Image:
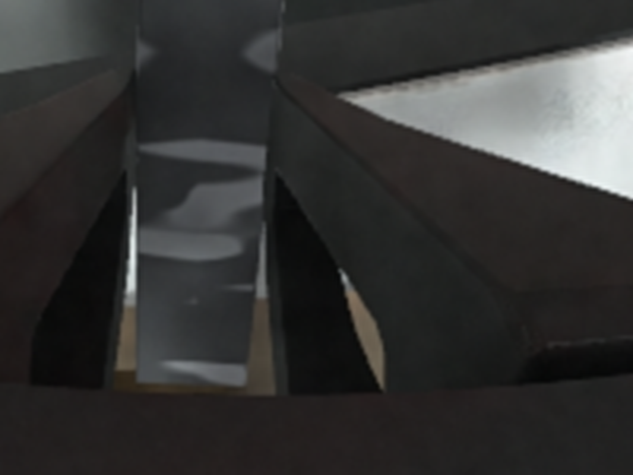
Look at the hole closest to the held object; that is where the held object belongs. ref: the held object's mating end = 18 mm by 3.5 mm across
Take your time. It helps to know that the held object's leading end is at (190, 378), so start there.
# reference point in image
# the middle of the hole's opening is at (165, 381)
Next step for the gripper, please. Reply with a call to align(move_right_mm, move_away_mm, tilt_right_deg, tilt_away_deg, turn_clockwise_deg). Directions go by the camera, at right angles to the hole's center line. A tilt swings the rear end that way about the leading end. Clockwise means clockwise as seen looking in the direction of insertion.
align(-4.2, 0.6, -5, 1, -3)
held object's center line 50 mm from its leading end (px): (203, 128)
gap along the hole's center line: 1 mm
